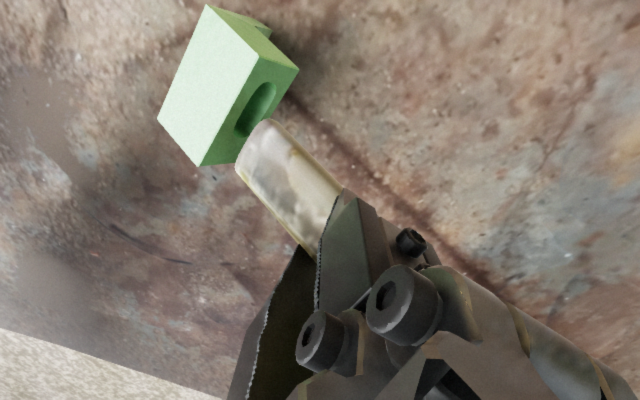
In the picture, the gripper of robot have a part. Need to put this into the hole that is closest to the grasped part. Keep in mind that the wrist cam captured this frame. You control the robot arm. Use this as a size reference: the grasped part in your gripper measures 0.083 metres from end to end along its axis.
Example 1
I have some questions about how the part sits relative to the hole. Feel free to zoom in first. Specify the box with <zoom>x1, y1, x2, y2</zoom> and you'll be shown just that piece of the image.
<zoom>170, 0, 430, 260</zoom>
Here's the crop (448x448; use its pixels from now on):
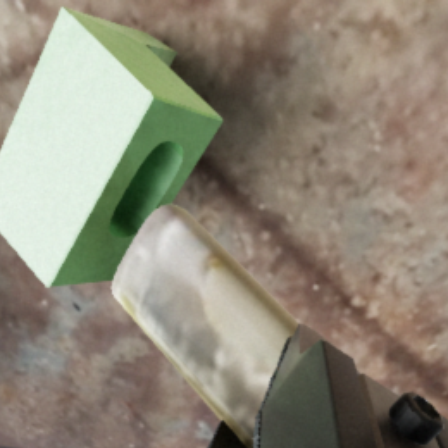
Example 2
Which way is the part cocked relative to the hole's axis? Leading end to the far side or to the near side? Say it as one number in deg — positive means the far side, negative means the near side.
7
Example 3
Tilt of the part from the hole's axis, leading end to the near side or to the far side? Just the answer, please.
far side
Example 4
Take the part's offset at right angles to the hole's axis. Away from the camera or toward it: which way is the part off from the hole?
toward
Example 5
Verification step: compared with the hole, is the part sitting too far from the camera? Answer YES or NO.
NO
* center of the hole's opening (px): [146, 192]
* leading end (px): [144, 250]
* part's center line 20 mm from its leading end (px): [204, 313]
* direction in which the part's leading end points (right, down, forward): [-0.65, -0.67, 0.35]
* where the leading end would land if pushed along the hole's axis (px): [110, 212]
